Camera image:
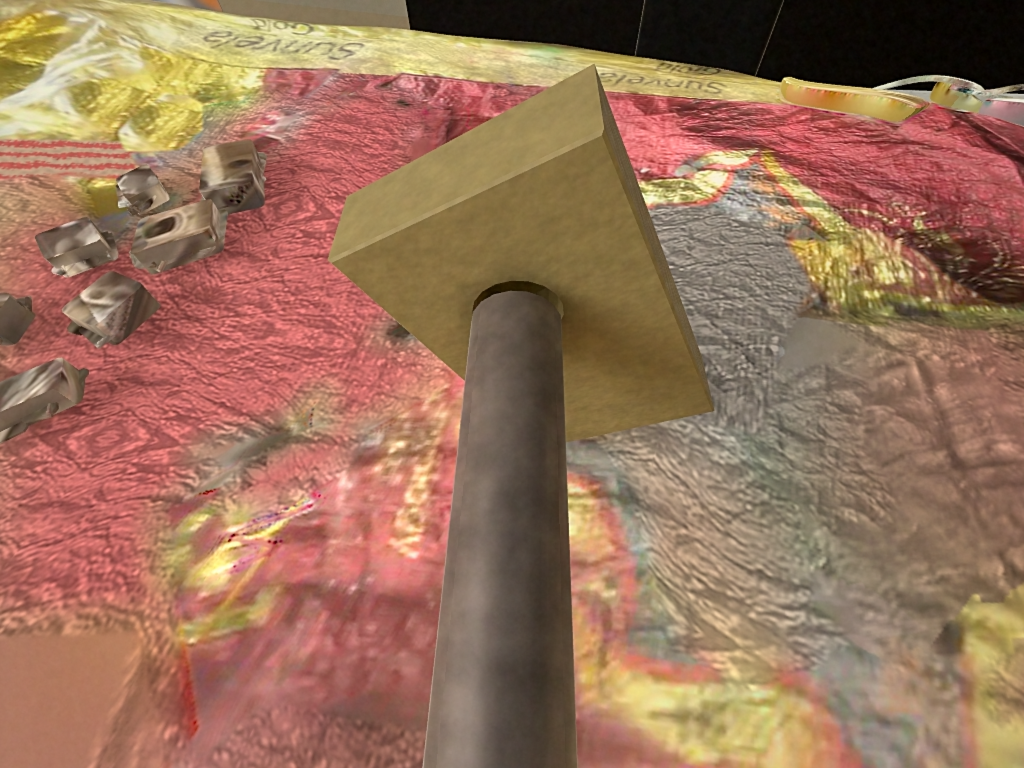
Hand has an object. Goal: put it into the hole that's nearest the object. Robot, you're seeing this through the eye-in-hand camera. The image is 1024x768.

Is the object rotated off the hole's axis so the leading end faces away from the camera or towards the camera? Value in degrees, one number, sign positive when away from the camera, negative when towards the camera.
4

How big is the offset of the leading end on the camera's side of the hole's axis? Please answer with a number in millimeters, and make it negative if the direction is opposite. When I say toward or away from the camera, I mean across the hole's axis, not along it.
2.8

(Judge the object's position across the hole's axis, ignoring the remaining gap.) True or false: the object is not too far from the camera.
True

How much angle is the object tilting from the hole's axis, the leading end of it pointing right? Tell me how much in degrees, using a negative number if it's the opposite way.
1

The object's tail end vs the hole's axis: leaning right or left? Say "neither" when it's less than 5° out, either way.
neither

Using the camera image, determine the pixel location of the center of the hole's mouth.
[517, 313]

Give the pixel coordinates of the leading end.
[516, 324]

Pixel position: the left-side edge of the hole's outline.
[472, 312]

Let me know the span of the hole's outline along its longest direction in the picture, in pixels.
92

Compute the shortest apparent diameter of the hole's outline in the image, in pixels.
60

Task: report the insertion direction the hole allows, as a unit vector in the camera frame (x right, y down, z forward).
[0.02, -0.84, 0.54]

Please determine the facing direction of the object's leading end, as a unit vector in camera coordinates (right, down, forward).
[0.03, -0.81, 0.59]

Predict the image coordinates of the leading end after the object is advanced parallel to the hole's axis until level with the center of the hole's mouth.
[516, 305]
